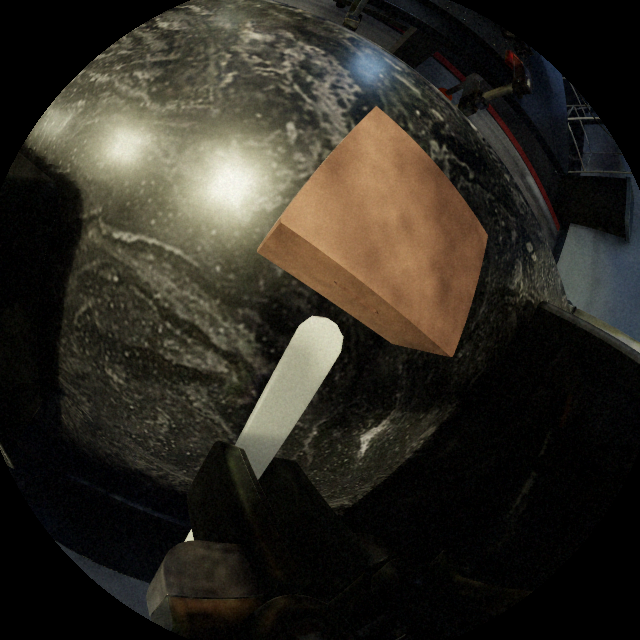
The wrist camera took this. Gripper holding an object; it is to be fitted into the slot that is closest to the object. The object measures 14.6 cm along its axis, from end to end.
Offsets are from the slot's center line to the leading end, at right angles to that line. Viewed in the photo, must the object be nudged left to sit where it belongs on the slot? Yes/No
No
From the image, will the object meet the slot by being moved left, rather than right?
No
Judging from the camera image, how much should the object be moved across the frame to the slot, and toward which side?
3.2 mm toward the right
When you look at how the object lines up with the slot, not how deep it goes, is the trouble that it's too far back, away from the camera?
Yes
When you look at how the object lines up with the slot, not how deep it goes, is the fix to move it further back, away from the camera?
No
